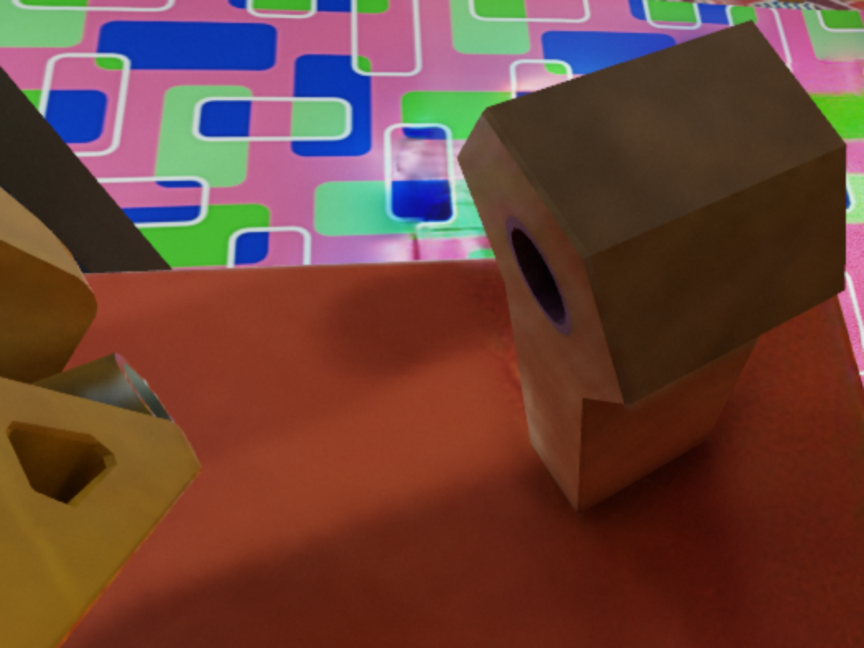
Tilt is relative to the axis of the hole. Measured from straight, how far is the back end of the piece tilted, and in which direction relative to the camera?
2.2°, toward the camera
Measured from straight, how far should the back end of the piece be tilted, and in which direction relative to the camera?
2.2°, away from the camera
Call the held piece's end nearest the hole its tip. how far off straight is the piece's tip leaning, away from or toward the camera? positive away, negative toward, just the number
+2.2°
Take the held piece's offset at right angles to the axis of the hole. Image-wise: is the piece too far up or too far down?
Too far up
